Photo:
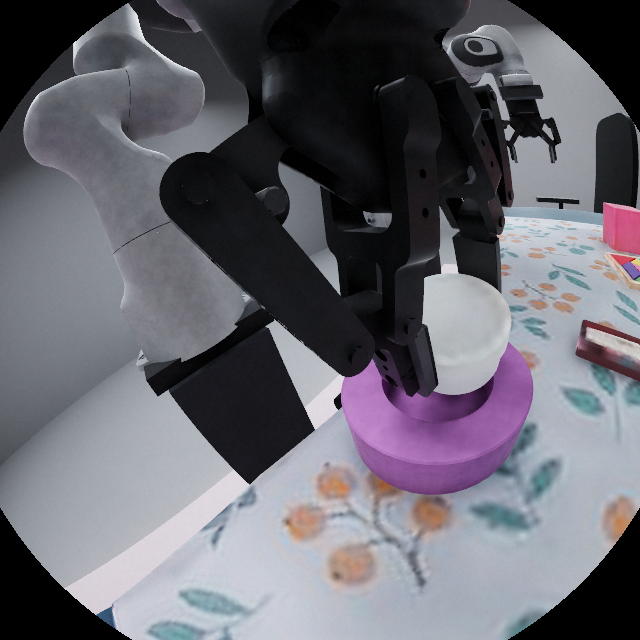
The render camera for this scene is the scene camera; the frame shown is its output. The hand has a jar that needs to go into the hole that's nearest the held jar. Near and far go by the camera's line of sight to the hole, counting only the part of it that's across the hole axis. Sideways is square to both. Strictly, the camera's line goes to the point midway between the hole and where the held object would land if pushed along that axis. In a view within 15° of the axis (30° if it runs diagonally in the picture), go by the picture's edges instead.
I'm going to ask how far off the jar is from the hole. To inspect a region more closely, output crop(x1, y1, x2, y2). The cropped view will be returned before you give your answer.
crop(320, 260, 550, 490)
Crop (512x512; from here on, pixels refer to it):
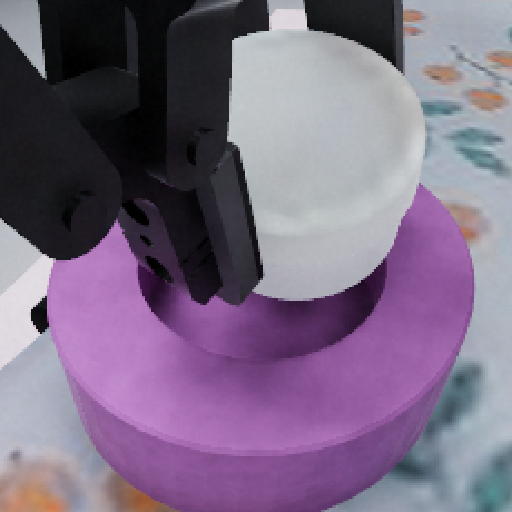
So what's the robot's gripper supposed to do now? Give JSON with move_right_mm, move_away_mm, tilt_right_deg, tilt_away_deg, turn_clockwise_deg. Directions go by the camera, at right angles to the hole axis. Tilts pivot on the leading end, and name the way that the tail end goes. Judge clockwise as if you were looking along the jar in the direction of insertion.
{"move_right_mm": -7.3, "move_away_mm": -9.8, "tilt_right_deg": 1, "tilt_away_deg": 15, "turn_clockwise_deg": 0}
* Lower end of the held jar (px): [292, 203]
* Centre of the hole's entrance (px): [261, 254]
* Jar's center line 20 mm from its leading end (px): [291, 143]
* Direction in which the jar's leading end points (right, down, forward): [0.38, 0.70, 0.61]
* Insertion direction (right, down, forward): [0.27, 0.86, 0.44]
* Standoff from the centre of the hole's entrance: 7 mm
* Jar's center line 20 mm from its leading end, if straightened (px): [292, 128]
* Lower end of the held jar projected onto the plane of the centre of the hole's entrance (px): [292, 226]
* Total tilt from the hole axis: 14.8°
